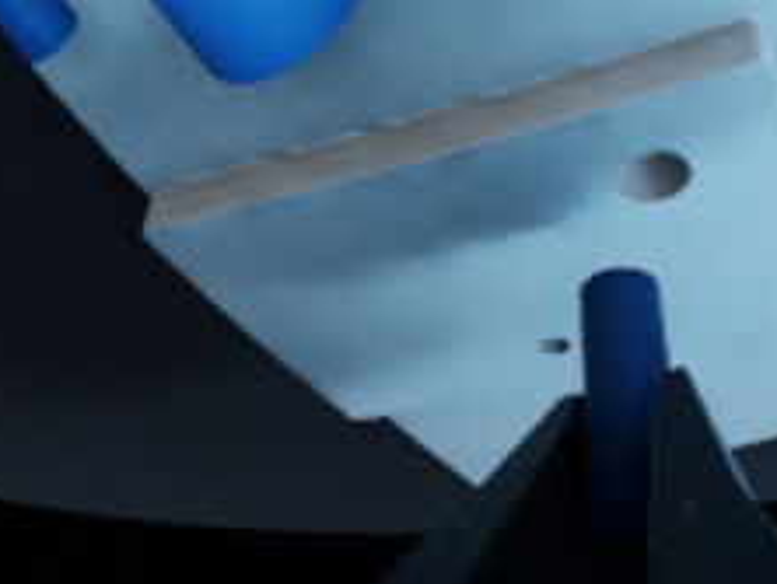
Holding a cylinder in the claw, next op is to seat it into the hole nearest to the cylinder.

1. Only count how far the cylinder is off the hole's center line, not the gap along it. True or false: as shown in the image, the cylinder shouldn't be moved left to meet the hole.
True

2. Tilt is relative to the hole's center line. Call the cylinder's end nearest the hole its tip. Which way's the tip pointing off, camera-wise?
Away from the camera.
